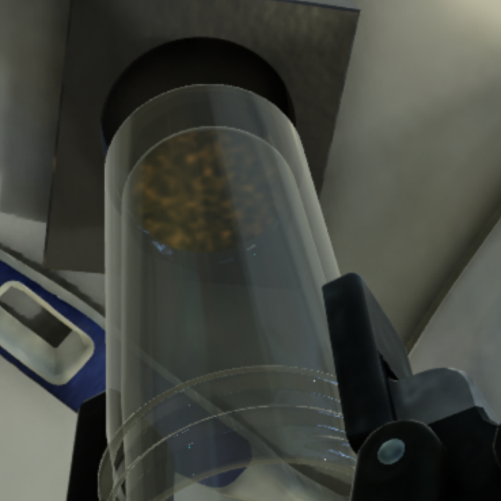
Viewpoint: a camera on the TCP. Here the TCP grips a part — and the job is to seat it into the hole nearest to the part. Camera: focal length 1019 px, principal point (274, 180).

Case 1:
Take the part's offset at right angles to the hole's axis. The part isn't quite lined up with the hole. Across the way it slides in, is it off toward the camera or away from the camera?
away
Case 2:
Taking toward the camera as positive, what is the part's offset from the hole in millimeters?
-2.5 mm
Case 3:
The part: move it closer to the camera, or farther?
Closer
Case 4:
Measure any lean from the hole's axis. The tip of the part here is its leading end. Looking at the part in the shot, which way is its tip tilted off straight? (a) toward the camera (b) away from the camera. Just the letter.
a
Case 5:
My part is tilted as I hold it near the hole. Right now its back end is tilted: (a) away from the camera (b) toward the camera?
a
